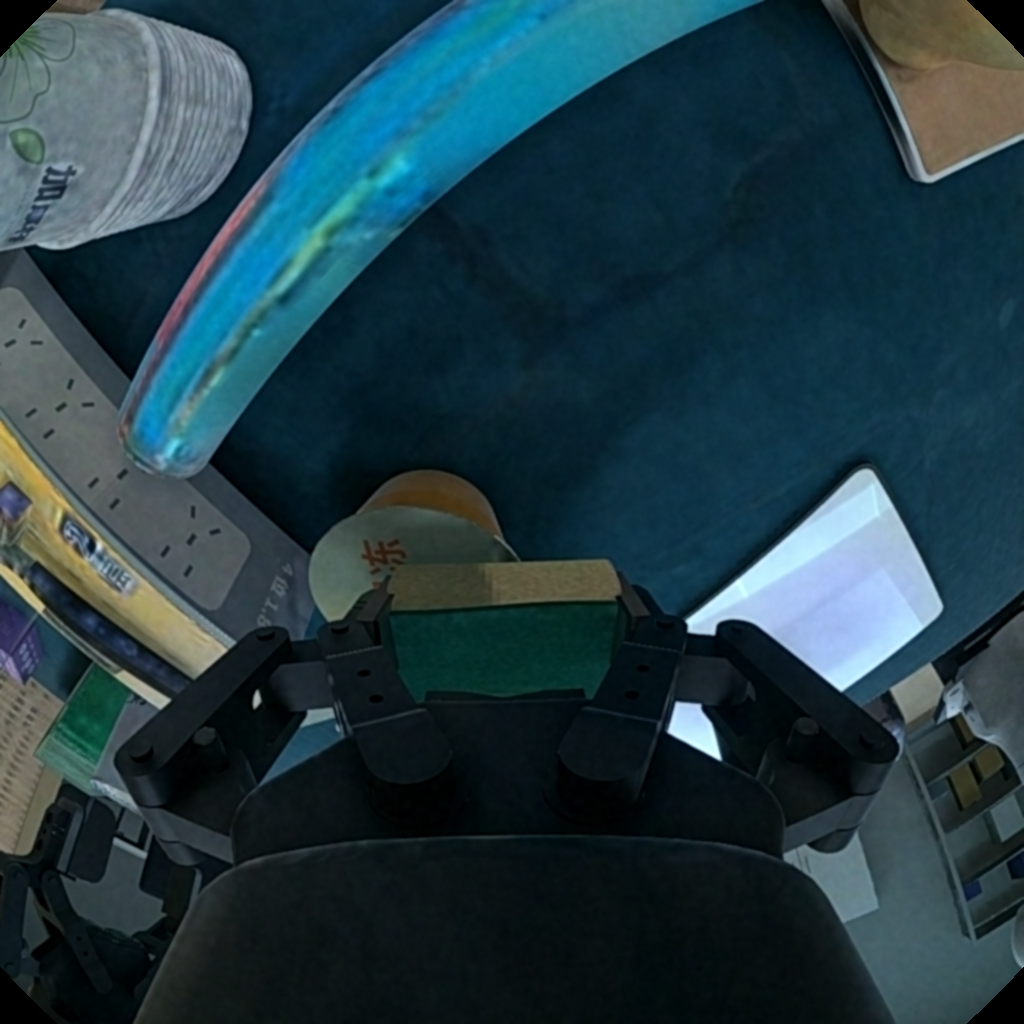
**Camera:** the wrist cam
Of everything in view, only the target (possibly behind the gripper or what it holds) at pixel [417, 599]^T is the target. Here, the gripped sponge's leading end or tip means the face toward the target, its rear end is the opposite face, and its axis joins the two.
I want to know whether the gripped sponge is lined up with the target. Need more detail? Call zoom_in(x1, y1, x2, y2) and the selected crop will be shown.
zoom_in(190, 370, 750, 930)
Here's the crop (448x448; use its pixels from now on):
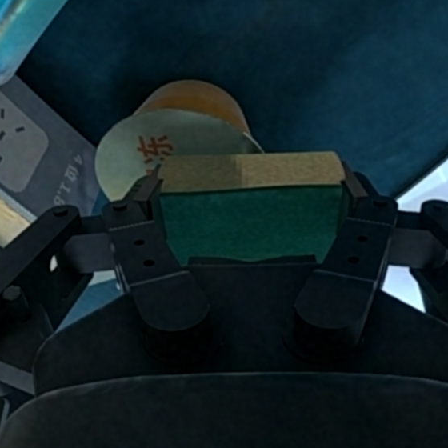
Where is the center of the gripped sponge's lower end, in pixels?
[256, 249]
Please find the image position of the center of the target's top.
[181, 183]
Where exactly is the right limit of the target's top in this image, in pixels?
[273, 190]
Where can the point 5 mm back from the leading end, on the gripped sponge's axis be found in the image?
[256, 256]
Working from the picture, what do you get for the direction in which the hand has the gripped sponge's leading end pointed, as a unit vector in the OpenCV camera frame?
[-0.03, -0.42, 0.91]
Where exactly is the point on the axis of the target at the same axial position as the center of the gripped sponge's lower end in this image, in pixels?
[178, 205]
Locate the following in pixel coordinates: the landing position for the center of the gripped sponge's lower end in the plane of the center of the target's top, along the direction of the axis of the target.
[255, 228]
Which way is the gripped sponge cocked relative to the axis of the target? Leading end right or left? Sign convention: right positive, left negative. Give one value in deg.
0
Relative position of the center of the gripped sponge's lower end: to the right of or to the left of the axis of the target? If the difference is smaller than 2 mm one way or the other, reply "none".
Right
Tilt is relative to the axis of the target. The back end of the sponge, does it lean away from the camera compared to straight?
No
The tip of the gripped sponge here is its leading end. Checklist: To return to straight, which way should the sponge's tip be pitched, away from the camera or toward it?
The tip should be pitched 12° toward the camera.
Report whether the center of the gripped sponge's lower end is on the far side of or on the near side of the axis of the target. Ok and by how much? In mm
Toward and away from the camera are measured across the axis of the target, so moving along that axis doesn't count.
30.0 mm to the far side
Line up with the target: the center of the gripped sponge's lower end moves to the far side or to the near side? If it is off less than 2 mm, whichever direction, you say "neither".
Near side
